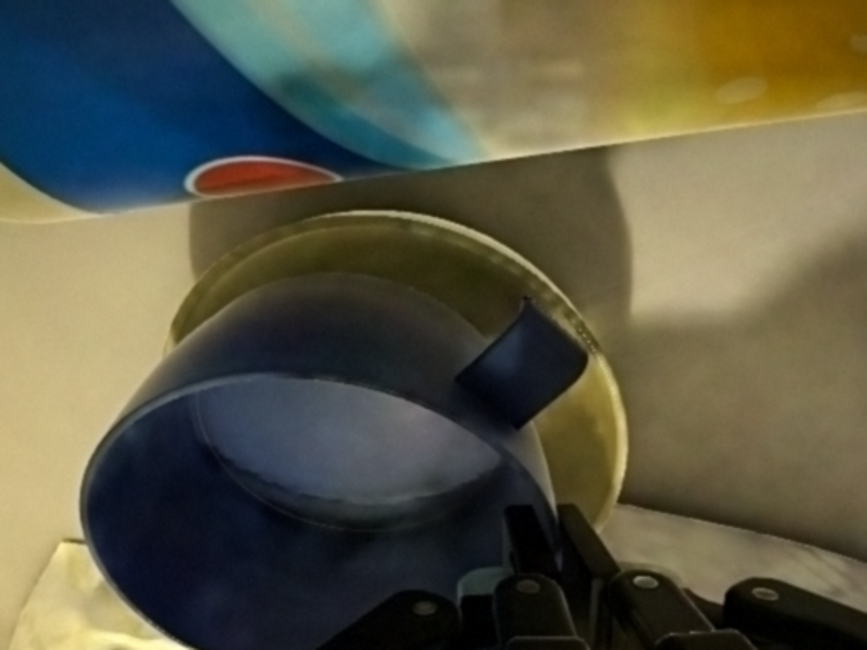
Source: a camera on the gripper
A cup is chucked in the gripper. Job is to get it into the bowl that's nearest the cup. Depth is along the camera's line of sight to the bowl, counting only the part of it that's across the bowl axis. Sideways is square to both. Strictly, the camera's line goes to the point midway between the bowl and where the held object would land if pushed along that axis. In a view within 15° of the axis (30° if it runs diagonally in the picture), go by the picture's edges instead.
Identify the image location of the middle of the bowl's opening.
(384, 451)
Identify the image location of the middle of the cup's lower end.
(352, 421)
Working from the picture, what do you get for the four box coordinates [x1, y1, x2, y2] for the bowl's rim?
[169, 227, 617, 604]
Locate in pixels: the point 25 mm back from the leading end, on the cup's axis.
(339, 482)
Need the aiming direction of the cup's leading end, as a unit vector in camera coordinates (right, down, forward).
[0.05, -0.68, 0.73]
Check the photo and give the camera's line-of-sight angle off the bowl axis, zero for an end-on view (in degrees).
39
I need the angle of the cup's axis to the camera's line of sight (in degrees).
39
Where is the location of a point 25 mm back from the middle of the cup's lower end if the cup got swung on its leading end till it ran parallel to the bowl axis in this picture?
(326, 476)
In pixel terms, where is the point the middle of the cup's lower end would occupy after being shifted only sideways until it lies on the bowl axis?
(376, 471)
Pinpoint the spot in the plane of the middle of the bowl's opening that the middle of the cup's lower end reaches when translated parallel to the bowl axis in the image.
(361, 402)
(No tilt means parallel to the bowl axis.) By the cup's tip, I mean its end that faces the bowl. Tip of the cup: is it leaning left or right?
Left.
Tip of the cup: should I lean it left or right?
Right.
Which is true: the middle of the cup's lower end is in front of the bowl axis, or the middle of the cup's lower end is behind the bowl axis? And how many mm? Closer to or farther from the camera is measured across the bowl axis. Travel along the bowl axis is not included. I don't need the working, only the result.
13.7 mm in front
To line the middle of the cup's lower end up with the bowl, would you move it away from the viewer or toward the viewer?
Away
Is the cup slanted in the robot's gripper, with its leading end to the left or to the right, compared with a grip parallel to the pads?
Right
